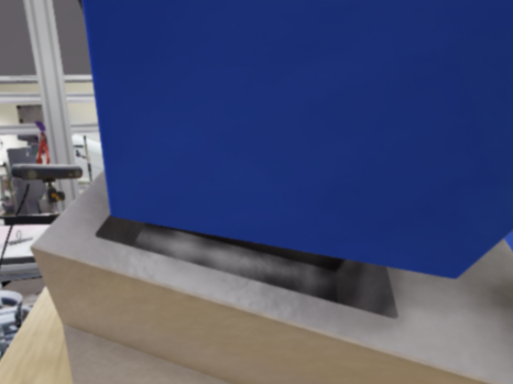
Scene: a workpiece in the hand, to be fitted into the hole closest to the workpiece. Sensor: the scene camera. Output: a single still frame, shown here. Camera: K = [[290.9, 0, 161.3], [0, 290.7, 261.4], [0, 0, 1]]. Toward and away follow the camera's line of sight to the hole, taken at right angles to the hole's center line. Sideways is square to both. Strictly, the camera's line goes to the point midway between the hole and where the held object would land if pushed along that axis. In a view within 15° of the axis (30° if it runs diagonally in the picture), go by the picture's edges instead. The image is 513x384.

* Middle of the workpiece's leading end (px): (268, 199)
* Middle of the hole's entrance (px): (242, 225)
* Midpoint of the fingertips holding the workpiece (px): (321, 54)
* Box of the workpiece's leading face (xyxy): [108, 149, 459, 280]
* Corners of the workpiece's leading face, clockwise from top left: (151, 149), (403, 184), (459, 280), (108, 216)
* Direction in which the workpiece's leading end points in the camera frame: [-0.02, 0.69, 0.72]
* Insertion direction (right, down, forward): [-0.03, 0.68, 0.74]
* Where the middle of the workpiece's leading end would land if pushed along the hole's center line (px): (256, 233)
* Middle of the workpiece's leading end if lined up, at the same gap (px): (252, 192)
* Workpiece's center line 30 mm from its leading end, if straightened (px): (329, 28)

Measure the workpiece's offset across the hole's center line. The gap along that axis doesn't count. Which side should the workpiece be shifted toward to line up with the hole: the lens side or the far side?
the far side

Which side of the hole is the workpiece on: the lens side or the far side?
the lens side

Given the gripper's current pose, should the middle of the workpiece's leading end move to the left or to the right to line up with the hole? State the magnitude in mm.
Left, 4 mm

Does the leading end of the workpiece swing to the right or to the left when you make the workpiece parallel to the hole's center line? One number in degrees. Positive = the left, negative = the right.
1.0

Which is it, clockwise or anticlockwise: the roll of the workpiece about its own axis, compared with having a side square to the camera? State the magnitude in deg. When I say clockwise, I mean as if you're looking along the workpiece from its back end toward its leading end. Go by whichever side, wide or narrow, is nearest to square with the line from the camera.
Anticlockwise, 9.5 degrees

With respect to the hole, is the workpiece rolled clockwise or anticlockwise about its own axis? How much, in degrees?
Anticlockwise, 4.7 degrees

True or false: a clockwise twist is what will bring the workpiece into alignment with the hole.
True

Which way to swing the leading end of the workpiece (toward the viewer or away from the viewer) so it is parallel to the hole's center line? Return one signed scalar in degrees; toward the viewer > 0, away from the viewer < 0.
-0.7
